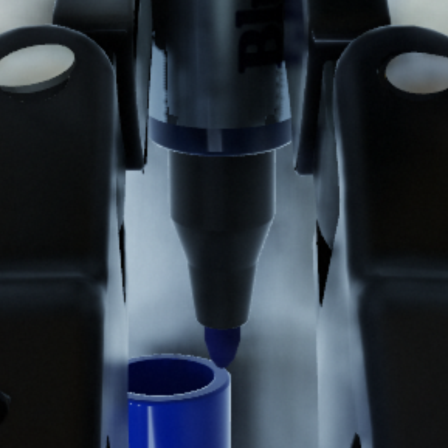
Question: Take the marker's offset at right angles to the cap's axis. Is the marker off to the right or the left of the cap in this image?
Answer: The right

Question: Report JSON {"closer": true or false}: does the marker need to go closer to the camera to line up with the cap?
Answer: {"closer": false}

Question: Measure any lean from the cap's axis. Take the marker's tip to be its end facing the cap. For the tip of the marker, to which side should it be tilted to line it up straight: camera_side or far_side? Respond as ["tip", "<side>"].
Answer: ["tip", "camera_side"]

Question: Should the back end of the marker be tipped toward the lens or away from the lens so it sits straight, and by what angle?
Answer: Away from the lens, 10°

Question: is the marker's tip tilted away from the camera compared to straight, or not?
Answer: yes
